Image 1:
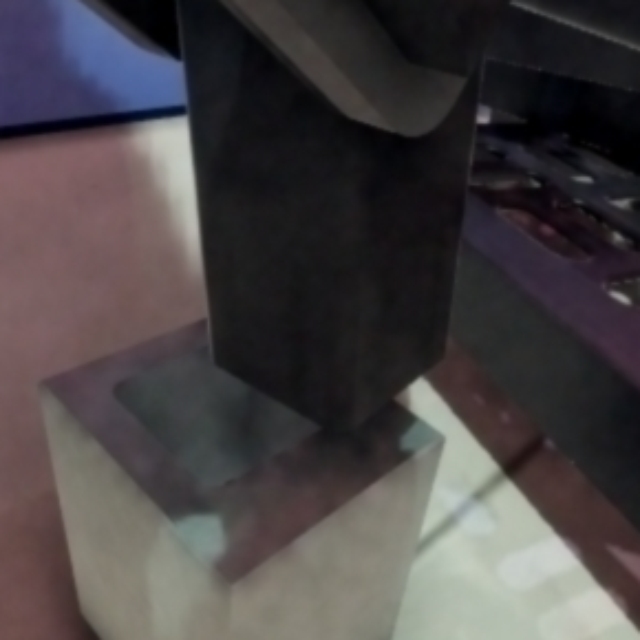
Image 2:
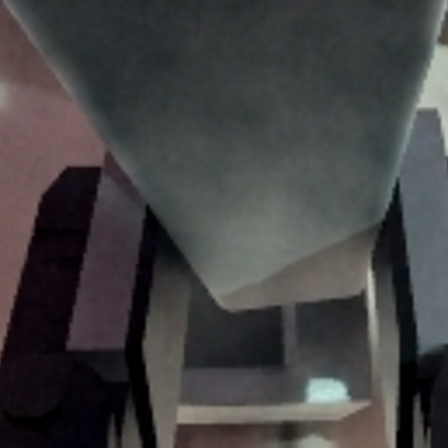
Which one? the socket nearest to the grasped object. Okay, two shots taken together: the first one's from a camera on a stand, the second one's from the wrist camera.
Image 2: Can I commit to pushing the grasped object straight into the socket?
No. Tilt the grasped object's top 5° to the right, pivoting on its lower end. Turn it 5° clockwise, as seen from its top. Shift the grasped object 9.0 mm to the left and 7.7 mm toward the bottom of the picture. Then slide it straight in.

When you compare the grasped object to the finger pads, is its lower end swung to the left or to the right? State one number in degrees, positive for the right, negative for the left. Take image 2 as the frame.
0
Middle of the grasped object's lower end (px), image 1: (331, 356)
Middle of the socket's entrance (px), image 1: (233, 398)
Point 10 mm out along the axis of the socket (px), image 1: (234, 334)
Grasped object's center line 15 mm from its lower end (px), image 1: (334, 243)
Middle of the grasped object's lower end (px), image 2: (283, 230)
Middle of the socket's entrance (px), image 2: (219, 292)
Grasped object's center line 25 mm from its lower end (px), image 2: (278, 195)
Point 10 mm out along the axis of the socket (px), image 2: (220, 281)
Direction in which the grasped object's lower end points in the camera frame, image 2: [0.06, 0.14, 0.99]
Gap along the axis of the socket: 8.9 mm
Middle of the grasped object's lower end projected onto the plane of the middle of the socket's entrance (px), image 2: (280, 241)
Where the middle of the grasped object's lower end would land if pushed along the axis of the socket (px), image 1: (324, 411)

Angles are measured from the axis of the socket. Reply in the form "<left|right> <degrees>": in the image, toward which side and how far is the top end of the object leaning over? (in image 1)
left 5
